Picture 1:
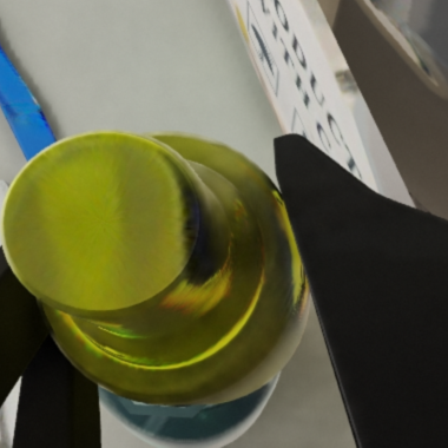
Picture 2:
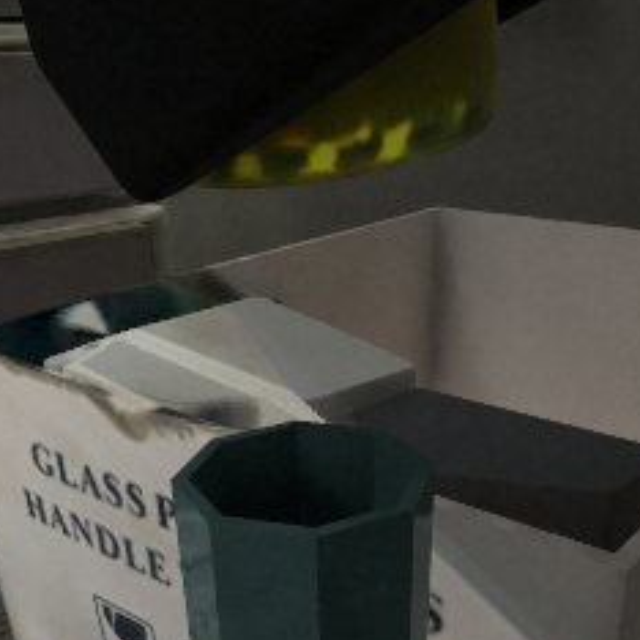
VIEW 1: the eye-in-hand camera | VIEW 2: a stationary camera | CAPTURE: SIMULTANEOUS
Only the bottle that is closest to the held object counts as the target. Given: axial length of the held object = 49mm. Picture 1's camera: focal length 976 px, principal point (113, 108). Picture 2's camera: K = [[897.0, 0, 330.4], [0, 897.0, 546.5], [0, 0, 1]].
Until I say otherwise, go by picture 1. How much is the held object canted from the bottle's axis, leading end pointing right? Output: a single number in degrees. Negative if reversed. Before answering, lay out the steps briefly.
Leading end at (196, 285)
30 mm back along its center line: (147, 254)
If it were straight, that would be at (191, 248)
The difference has a component of 44.0 px left
At about 10.31 px/mm, that's 44.0 / 10.31 = 4.3 mm
Its tail end leans asin(4.3 / 30) = 8° that way, so its leading end points right
Final answer: 8
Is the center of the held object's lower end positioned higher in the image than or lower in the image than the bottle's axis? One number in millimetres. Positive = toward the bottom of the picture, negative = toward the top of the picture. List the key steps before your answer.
Leading end at (196, 285), bottle at (165, 339)
Gap along the axis ≈ 26.3 mm
Pushed straight on, it lands at (198, 305)
Its miss has a component of 33.6 px toward the top of the picture
Scale that way ≈ 6.75 px/mm
Offset = 33.6 / 6.75 = 5.0 mm
Final answer: -5.0
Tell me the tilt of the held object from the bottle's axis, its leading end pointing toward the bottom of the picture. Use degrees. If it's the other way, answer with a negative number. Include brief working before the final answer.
Leading end at (196, 285)
30 mm back along its center line: (147, 254)
If it were straight, that would be at (191, 248)
The difference has a component of 4.6 px toward the bottom of the picture
At about 10.29 px/mm, that's 4.6 / 10.29 = 0.4 mm
Its tail end leans asin(0.4 / 30) = 1° that way, so its leading end points toward the top of the picture
Final answer: -1
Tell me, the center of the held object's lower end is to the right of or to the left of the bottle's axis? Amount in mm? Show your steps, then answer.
Leading end at (196, 285), bottle at (165, 339)
Gap along the axis ≈ 26.3 mm
Pushed straight on, it lands at (198, 305)
Its miss has a component of 34.3 px right
Scale that way ≈ 6.62 px/mm
Offset = 34.3 / 6.62 = 5.2 mm
Final answer: Right, 5.2 mm
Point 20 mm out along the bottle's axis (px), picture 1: (158, 329)
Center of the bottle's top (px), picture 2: (305, 471)
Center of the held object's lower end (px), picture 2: (318, 141)
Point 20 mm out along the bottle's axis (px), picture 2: (297, 240)
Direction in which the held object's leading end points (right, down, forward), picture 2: [0.13, 0.81, 0.58]
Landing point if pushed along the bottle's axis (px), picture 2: (325, 439)
